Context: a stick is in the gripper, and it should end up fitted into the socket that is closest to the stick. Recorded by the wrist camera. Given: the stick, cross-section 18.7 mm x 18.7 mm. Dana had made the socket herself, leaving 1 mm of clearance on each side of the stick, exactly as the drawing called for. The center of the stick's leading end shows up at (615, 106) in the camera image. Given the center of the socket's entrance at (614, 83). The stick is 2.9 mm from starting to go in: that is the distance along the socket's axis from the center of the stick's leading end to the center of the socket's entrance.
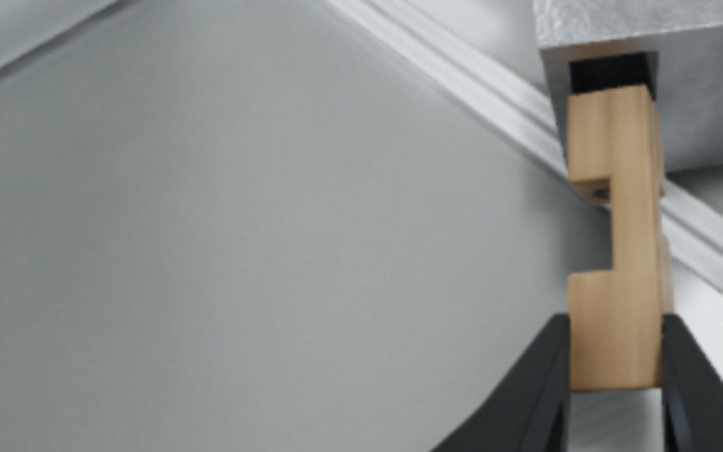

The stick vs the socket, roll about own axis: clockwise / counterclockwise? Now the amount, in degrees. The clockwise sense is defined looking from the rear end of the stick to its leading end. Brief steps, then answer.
Across its leading end, its midline runs from (578, 111) to (653, 100)
Matched to the socket, that would run from (577, 107) to (654, 104)
So it's rolled about 13° counterclockwise
Answer: 13° counterclockwise

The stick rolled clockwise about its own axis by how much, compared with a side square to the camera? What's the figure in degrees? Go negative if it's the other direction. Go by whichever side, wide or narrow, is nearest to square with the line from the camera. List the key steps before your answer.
Across its leading end, its midline runs from (578, 111) to (653, 100)
Square to the camera, that would run from (577, 107) to (654, 104)
So it's rolled about 13° counterclockwise
Answer: -13

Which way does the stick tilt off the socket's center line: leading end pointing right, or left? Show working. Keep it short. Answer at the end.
Leading end at (615, 106)
50 mm back along its center line: (624, 324)
If it were straight, that would be at (652, 316)
The difference has a component of 29.7 px left
At about 5.04 px/mm, that's 29.7 / 5.04 = 5.9 mm
Its rear end leans asin(5.9 / 50) = 7° that way, so its leading end points right
Answer: Right

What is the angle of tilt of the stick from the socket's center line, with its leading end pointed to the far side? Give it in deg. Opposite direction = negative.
-6

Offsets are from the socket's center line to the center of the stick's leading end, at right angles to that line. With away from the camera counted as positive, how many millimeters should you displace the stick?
-5.2 mm

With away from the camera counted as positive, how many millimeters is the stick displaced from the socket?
5.2 mm

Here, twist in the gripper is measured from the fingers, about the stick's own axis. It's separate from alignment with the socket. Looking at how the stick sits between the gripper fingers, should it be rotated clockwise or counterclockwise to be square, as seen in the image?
Clockwise

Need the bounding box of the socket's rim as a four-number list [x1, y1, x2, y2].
[565, 49, 659, 113]

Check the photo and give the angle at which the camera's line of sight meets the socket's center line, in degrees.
54

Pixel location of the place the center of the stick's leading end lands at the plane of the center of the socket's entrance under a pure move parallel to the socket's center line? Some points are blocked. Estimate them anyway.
(614, 96)

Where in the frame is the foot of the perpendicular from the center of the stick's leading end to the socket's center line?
(615, 93)
